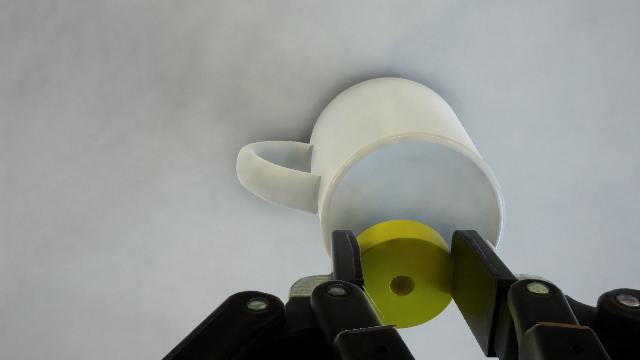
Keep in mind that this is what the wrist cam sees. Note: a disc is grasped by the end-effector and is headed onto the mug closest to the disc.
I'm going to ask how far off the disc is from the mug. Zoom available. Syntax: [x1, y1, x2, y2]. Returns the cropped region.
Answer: [280, 50, 590, 360]
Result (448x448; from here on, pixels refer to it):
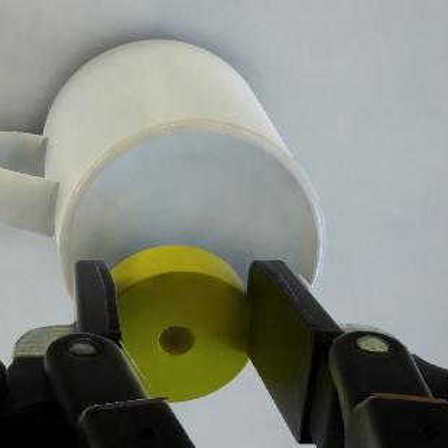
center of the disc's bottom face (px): [168, 311]
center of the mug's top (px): [191, 250]
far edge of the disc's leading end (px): [187, 369]
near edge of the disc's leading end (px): [147, 248]
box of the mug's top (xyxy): [83, 144, 301, 348]
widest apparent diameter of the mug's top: 219 px
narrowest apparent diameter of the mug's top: 202 px
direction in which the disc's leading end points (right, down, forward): [-0.03, -0.45, 0.89]
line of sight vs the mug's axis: 22°
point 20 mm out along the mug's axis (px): [204, 282]
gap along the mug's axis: 10.0 mm
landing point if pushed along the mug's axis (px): [163, 294]
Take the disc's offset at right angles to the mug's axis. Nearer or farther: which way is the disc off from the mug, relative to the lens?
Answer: Farther
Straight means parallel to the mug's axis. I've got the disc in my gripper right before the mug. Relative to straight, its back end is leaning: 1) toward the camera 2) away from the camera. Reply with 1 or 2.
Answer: 2
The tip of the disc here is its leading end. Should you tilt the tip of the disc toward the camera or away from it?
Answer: away
